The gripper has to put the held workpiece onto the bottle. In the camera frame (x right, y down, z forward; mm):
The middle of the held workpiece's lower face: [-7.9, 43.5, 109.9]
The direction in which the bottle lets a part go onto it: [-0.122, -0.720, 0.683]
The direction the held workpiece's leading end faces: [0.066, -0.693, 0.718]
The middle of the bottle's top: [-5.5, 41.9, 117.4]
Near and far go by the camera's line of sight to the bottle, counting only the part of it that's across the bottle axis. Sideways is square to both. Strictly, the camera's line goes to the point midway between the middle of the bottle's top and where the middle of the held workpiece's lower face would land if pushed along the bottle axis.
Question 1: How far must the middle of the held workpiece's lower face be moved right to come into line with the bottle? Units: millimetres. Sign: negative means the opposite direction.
3.2

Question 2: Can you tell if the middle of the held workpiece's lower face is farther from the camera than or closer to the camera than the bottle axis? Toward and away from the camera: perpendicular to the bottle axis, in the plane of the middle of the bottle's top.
closer

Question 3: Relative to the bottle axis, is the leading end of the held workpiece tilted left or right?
right

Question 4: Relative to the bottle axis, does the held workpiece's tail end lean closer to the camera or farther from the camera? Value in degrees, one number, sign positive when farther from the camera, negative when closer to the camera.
-2
